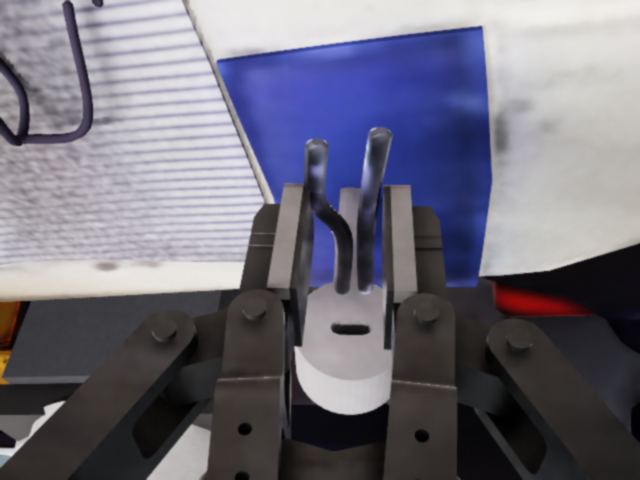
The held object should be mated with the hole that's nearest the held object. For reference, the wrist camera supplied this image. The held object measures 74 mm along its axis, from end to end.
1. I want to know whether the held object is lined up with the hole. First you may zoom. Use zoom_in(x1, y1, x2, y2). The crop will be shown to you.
zoom_in(260, 200, 430, 370)
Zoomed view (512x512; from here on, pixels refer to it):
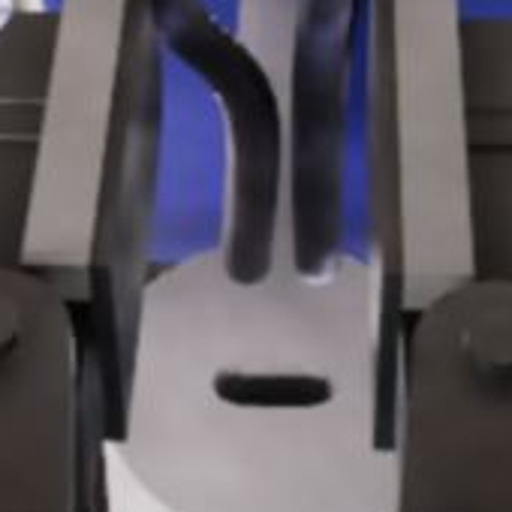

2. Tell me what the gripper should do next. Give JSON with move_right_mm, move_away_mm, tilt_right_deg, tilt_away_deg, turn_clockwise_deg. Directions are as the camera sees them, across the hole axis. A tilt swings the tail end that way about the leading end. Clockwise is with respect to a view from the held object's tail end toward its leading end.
{"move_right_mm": 0.0, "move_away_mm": -8.4, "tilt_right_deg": 0, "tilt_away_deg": 2, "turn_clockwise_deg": 0}
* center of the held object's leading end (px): (281, 275)
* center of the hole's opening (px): (274, 384)
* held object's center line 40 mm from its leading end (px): (294, 53)
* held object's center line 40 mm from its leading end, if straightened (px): (295, 37)
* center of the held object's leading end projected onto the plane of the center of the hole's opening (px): (279, 316)
